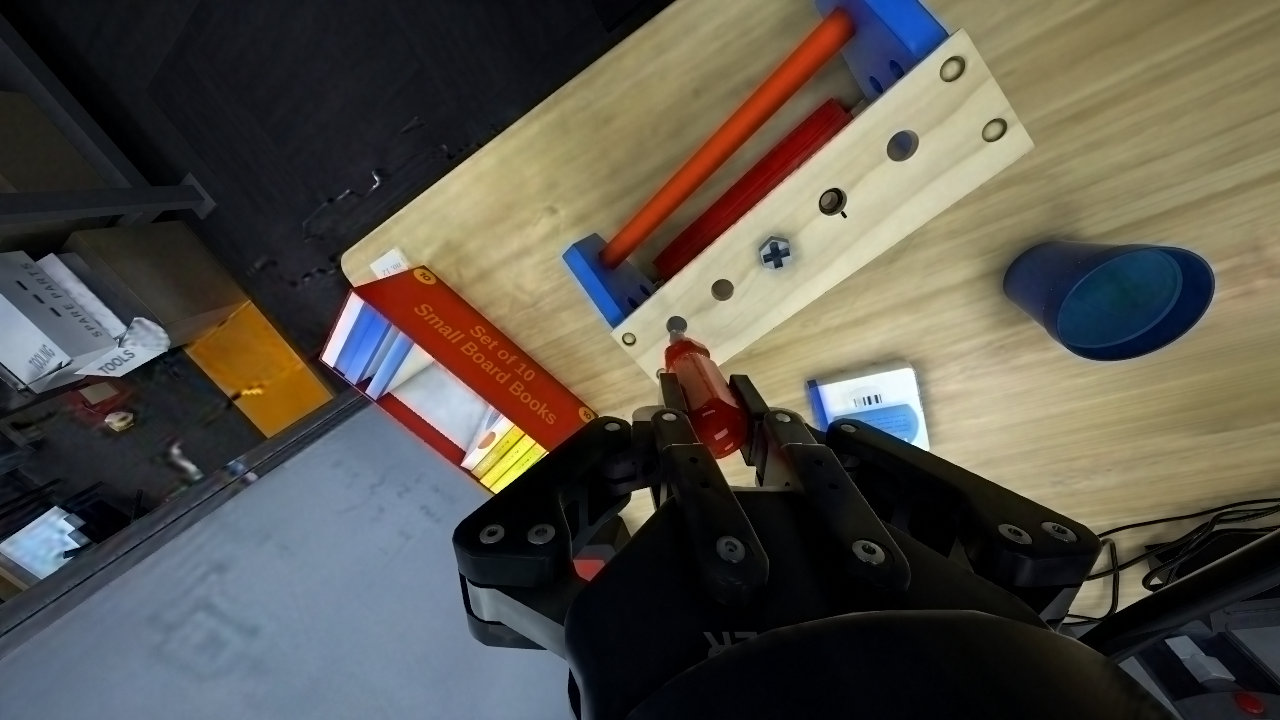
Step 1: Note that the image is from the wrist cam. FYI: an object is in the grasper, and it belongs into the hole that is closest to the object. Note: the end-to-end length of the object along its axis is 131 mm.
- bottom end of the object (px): [674, 332]
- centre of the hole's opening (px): [676, 325]
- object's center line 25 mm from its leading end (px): [679, 343]
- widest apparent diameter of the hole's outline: 21 px
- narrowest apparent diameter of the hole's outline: 19 px
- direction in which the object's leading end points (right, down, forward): [-0.03, -0.34, 0.94]
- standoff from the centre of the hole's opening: 18 mm
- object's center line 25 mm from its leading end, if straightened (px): [668, 347]
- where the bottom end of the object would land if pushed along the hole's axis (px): [678, 322]

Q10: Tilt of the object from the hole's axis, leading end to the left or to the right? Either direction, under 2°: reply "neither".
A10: left

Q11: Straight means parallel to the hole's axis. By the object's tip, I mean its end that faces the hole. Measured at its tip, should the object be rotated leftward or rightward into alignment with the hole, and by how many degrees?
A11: Rightward, 12°

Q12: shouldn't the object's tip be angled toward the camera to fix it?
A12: yes

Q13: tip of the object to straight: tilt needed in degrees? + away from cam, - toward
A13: -10°

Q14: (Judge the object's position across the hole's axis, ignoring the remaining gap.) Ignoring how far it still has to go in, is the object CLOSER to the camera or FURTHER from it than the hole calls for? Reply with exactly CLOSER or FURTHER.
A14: CLOSER

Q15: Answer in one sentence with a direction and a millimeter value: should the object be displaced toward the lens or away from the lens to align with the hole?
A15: It should be displaced 3 mm away from the lens.
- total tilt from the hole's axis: 16°
